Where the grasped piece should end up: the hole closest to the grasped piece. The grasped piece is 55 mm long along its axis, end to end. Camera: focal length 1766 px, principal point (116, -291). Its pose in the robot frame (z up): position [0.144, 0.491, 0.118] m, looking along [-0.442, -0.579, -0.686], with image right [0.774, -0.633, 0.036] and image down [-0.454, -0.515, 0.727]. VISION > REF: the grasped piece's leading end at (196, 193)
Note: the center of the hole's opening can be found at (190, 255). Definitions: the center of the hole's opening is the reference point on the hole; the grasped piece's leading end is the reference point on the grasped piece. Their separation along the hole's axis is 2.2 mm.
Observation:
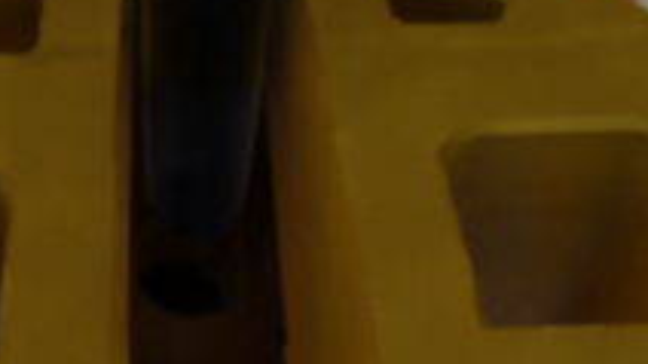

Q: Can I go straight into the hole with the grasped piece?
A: Not yet. Tilt the grasped piece's back end 3 degrees right and 7 degrees down in the image, pivoting on its leading end. Shift the grasped piece 4 mm down in the image. Then push it straight in.

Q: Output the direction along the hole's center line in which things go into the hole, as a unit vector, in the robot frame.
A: [-0.63, -0.74, -0.23]

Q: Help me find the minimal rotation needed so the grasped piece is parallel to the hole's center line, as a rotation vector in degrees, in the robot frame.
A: [6, -4, -2]

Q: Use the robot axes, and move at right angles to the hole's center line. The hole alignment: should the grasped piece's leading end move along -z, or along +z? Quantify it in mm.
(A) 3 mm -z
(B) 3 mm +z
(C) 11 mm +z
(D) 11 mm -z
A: B

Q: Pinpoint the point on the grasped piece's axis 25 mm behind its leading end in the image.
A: (205, 24)

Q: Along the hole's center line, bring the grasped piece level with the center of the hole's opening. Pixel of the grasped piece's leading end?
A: (194, 201)

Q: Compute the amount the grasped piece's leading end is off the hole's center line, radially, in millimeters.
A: 4 mm
